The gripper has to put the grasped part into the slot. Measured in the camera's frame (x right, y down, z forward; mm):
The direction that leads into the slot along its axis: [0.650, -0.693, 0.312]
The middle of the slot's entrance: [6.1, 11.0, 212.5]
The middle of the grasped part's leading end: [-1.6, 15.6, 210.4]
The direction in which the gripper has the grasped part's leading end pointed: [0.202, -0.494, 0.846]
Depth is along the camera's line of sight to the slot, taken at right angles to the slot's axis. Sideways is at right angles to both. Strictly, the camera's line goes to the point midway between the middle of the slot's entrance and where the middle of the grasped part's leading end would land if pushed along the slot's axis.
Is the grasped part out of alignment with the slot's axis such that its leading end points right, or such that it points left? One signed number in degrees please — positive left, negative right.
+13
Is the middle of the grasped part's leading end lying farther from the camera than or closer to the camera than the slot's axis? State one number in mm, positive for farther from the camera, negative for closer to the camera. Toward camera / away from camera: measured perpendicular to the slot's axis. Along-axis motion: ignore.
+0.6
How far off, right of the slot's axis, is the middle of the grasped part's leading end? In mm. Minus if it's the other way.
-2.4
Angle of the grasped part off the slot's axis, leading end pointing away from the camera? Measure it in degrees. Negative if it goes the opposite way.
+41
